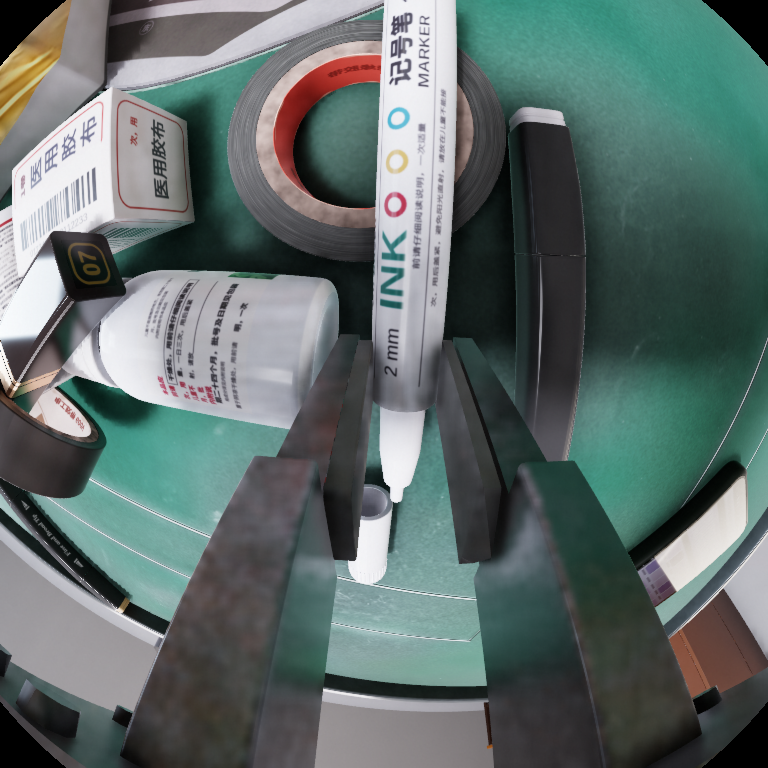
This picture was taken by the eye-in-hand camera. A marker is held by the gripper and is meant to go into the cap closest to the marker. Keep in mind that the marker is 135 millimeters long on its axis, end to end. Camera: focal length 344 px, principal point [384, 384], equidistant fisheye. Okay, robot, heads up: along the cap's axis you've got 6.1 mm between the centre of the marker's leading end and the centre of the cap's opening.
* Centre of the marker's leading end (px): [396, 501]
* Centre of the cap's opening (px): [368, 501]
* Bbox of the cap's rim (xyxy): [349, 487, 386, 516]
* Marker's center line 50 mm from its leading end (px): [408, 319]
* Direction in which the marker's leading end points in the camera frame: [-0.03, 0.91, 0.42]
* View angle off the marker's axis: 45.6°
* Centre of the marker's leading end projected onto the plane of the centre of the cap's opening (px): [394, 514]

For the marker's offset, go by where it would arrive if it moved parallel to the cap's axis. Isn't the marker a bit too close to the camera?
Yes

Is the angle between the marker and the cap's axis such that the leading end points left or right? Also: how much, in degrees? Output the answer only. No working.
Right, 0.4°

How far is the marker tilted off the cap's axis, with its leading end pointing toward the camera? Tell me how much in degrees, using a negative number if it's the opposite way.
5.5
